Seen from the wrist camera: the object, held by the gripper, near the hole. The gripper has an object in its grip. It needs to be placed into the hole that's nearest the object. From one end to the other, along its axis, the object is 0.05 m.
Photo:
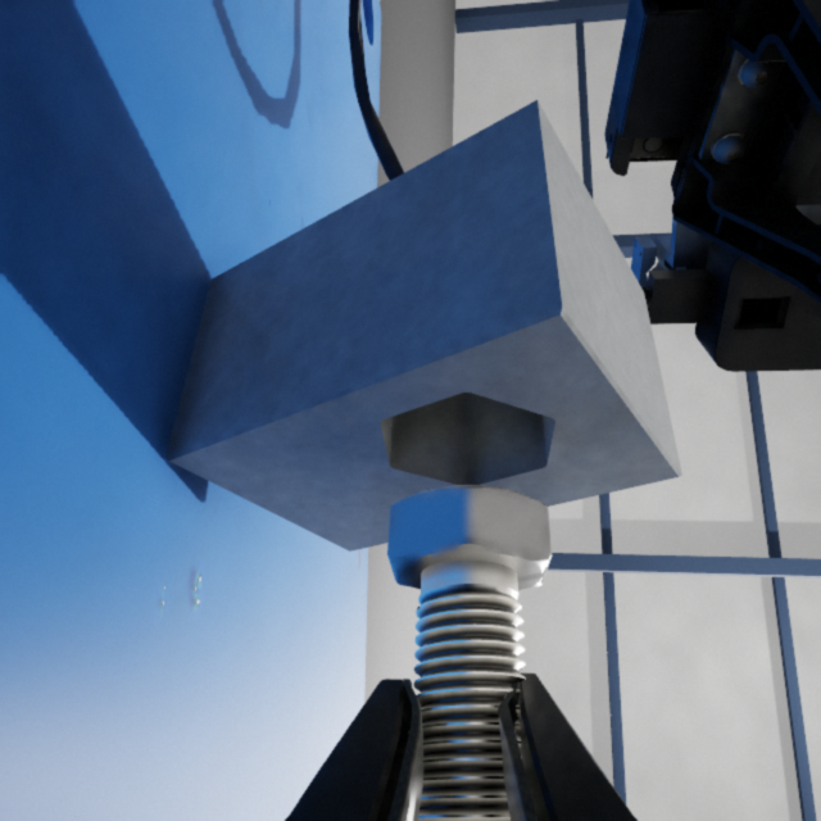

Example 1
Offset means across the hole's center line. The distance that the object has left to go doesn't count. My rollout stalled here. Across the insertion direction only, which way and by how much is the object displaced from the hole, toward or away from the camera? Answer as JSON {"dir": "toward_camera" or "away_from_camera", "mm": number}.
{"dir": "away_from_camera", "mm": 2.6}
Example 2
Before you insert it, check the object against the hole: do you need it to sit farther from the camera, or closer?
Closer
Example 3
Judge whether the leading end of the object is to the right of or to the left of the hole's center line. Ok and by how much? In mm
0.1 mm left
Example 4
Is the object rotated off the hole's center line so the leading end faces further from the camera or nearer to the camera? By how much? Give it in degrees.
1° nearer
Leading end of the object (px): [468, 513]
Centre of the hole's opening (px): [467, 445]
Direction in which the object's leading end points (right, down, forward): [0.03, -0.86, 0.51]
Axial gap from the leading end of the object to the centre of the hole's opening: 11.0 mm
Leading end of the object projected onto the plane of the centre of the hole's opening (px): [467, 452]
